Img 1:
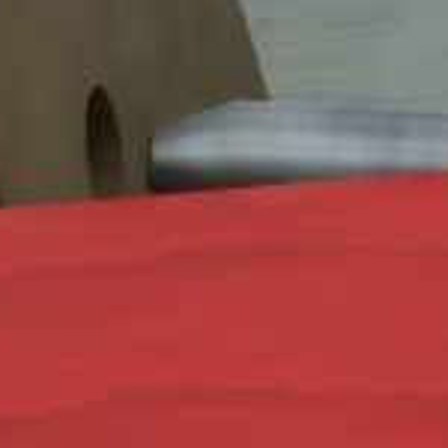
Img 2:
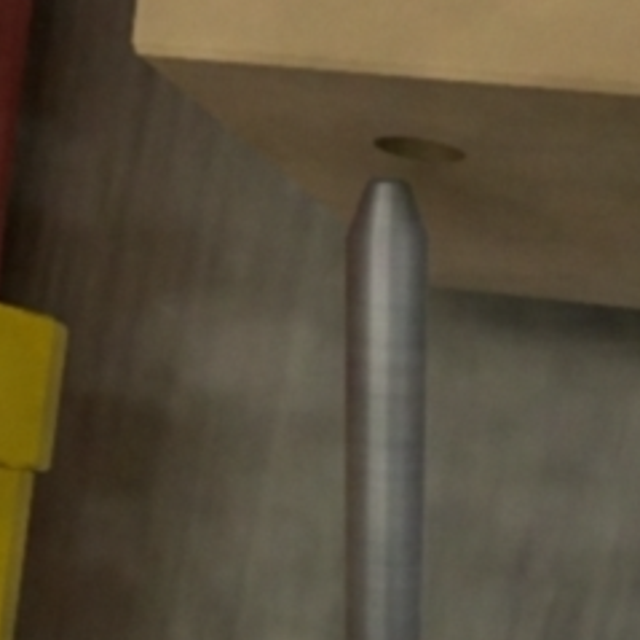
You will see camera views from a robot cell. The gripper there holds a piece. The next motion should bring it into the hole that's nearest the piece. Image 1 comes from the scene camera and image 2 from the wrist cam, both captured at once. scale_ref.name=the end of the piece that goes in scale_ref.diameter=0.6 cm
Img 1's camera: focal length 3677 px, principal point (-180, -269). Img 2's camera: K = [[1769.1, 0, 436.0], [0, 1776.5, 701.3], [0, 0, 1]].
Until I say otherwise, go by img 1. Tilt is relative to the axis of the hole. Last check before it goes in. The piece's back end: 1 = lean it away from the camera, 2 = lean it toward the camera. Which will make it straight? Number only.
2

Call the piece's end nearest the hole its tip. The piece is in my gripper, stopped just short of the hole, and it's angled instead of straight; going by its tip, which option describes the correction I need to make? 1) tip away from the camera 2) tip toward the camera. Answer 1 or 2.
1

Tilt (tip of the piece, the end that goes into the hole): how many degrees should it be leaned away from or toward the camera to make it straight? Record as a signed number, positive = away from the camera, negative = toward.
13°

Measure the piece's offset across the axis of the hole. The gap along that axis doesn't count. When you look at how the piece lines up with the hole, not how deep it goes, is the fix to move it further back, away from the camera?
Yes

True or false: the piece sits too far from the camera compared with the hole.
False

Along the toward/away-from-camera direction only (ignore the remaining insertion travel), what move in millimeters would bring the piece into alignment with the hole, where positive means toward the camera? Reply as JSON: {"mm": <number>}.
{"mm": -2.0}

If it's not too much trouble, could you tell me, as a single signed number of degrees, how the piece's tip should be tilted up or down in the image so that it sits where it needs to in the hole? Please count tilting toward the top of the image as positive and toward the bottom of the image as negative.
-8°
